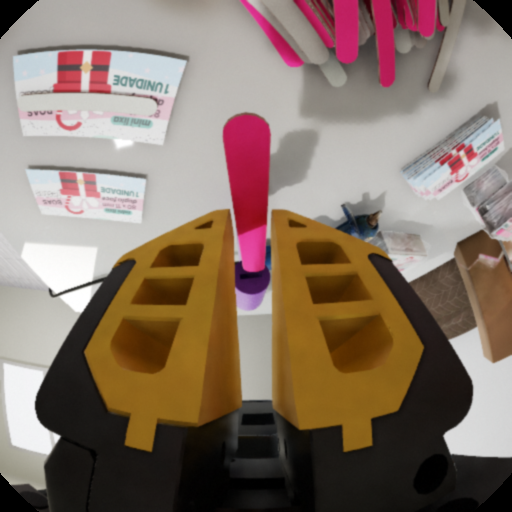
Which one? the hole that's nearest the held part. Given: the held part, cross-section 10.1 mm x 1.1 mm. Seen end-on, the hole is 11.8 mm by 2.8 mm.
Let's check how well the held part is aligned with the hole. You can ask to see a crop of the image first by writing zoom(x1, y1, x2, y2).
zoom(190, 230, 290, 330)
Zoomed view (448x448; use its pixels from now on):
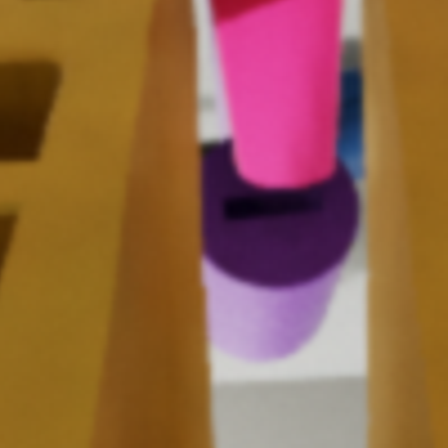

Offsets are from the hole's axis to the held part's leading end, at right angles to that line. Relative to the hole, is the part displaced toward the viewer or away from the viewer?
Toward the viewer

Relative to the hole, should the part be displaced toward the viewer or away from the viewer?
Away from the viewer

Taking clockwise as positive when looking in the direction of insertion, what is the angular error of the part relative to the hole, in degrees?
6°

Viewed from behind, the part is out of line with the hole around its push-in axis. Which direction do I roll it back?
Counterclockwise

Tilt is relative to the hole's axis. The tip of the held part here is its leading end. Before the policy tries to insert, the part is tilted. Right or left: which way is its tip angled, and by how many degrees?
Right, 5 degrees

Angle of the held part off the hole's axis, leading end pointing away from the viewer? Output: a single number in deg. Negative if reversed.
2
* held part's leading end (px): (287, 182)
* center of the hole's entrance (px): (273, 204)
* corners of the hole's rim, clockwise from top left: (222, 199), (320, 189), (323, 210), (225, 220)
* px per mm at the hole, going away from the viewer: 7.8
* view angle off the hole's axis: 22°
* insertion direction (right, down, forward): [-0.08, 0.45, 0.89]
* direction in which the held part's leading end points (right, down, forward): [0.01, 0.43, 0.90]
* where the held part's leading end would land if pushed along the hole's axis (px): (280, 218)
